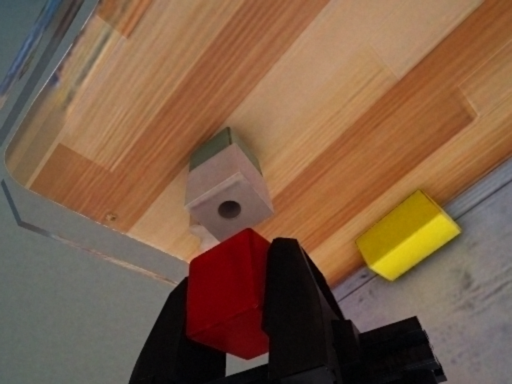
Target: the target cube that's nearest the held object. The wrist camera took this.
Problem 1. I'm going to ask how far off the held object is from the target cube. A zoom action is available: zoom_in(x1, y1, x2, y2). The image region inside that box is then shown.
zoom_in(140, 130, 380, 370)
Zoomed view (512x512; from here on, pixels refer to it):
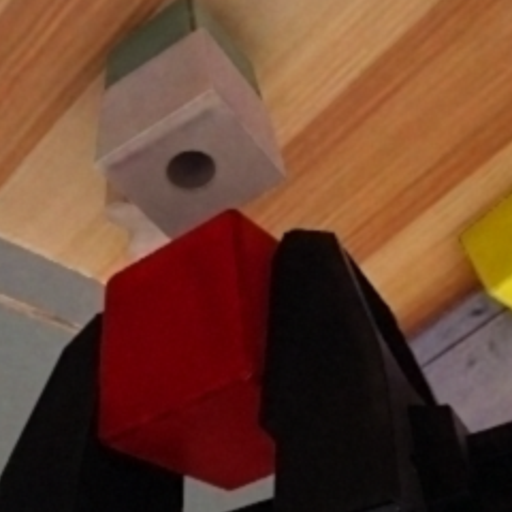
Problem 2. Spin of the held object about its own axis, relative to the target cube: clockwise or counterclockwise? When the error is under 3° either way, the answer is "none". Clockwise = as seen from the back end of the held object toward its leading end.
Counterclockwise
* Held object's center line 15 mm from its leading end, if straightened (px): (233, 347)
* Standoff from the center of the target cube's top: 29.2 mm
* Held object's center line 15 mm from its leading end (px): (229, 355)
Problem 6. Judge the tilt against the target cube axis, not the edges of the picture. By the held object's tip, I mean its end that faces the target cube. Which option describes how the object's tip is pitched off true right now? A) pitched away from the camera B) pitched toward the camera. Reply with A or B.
B
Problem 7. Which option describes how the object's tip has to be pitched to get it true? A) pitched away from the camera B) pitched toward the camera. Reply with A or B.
A
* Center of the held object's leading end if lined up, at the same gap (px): (204, 276)
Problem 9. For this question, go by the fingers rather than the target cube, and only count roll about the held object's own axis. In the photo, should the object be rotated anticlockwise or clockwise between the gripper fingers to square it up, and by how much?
It should be rotated 6° clockwise between the fingers.
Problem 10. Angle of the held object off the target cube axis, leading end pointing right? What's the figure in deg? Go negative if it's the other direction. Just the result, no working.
3
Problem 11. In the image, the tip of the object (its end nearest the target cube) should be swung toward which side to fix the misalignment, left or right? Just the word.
left
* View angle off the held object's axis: 56°
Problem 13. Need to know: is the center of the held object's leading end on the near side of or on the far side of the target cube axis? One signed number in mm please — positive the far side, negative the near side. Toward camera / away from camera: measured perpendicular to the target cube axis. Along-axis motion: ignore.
1.1
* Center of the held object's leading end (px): (223, 278)
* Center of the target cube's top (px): (193, 174)
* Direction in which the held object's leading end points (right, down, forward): [-0.09, -0.69, 0.72]
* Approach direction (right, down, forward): [-0.13, -0.57, 0.81]
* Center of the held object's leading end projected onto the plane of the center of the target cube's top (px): (209, 176)
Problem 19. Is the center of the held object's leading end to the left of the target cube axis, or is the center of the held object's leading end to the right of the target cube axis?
Right
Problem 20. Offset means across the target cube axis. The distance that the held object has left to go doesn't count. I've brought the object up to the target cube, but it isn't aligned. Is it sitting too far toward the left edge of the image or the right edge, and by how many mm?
The right edge, 3.3 mm
